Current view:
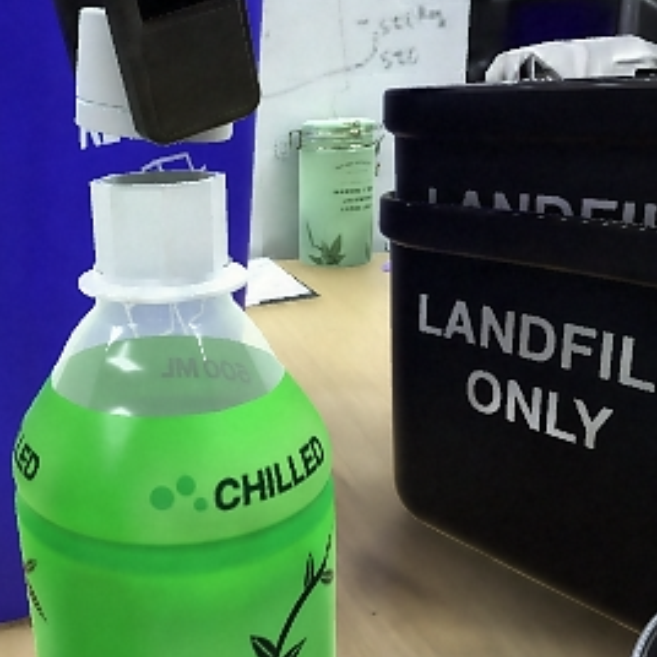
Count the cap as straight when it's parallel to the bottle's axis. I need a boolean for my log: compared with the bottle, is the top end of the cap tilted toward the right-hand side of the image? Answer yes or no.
yes

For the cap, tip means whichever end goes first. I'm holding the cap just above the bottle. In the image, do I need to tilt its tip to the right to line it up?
Yes

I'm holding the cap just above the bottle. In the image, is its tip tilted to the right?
No

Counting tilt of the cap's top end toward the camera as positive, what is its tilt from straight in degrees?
5°

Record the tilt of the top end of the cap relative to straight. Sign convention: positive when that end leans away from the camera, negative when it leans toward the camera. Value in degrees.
-5°
